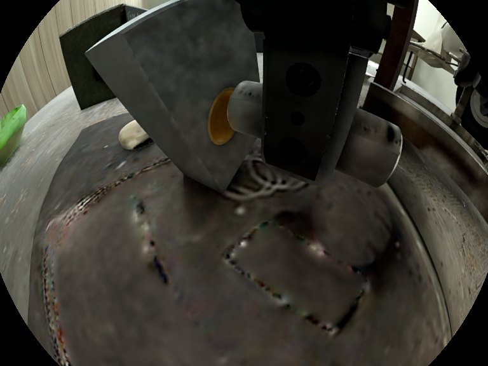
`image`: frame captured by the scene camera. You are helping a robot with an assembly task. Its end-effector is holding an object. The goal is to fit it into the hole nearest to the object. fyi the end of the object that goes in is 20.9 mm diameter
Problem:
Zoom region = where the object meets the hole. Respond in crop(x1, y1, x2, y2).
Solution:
crop(160, 0, 430, 270)
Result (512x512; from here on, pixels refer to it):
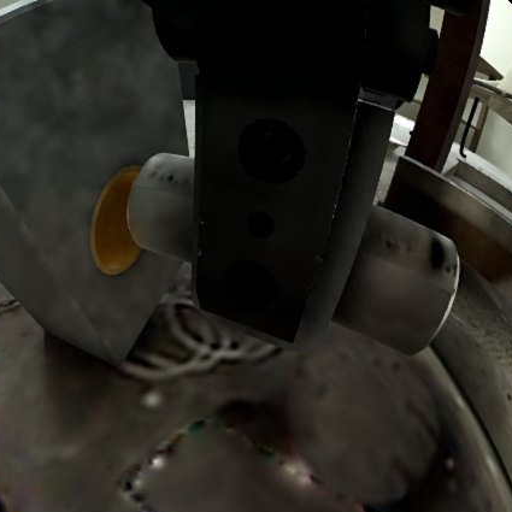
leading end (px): (152, 200)
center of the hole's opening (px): (126, 221)
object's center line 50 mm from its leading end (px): (393, 280)
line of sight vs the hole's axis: 59 degrees
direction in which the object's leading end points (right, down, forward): [-0.86, -0.38, 0.34]
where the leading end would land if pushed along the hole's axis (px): (133, 195)
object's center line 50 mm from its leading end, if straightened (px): (390, 283)
